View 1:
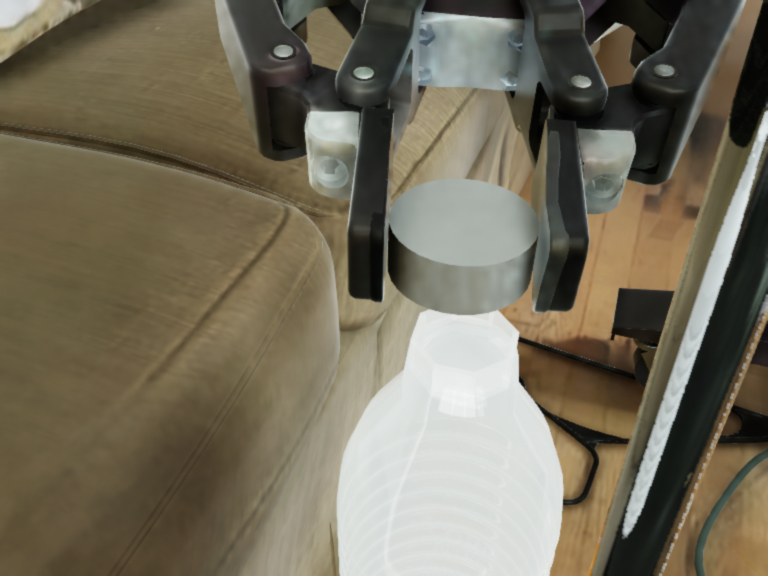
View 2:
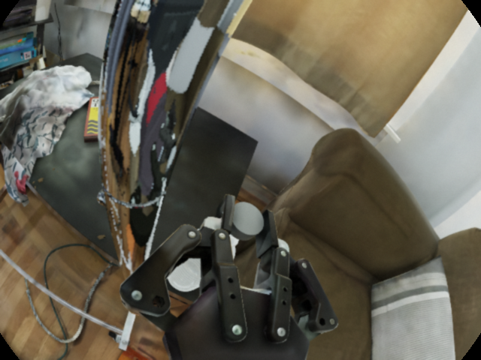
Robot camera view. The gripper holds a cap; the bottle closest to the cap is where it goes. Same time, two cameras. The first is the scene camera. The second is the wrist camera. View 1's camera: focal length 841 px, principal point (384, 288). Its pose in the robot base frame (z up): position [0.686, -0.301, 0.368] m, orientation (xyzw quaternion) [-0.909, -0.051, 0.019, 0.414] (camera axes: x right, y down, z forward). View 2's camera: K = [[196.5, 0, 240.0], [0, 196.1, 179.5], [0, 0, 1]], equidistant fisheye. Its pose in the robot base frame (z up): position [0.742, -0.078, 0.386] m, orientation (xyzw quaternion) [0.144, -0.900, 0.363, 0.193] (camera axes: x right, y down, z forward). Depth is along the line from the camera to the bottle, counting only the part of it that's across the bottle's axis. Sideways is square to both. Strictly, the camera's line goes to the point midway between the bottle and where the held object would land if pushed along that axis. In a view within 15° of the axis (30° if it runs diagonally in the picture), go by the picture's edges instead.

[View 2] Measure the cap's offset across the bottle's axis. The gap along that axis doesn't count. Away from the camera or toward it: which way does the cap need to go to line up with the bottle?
toward
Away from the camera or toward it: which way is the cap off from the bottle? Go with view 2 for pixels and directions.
away
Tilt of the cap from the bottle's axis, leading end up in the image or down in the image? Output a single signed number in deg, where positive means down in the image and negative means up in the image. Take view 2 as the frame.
0
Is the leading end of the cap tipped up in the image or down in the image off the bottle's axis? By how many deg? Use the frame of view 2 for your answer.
0°
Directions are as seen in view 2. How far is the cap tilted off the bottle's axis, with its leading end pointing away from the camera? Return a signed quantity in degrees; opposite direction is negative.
1
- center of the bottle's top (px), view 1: (465, 336)
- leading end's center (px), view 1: (459, 267)
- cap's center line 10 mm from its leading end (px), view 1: (463, 227)
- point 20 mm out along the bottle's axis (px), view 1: (471, 267)
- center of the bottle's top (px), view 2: (227, 234)
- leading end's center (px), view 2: (241, 224)
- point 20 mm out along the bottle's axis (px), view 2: (237, 225)
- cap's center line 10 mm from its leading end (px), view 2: (246, 218)
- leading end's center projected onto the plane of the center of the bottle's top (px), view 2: (230, 234)
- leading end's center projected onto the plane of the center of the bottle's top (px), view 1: (452, 339)
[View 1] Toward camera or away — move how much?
1 mm away from the camera.
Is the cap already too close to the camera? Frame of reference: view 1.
Yes
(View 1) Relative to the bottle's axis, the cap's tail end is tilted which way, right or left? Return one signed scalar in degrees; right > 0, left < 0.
0
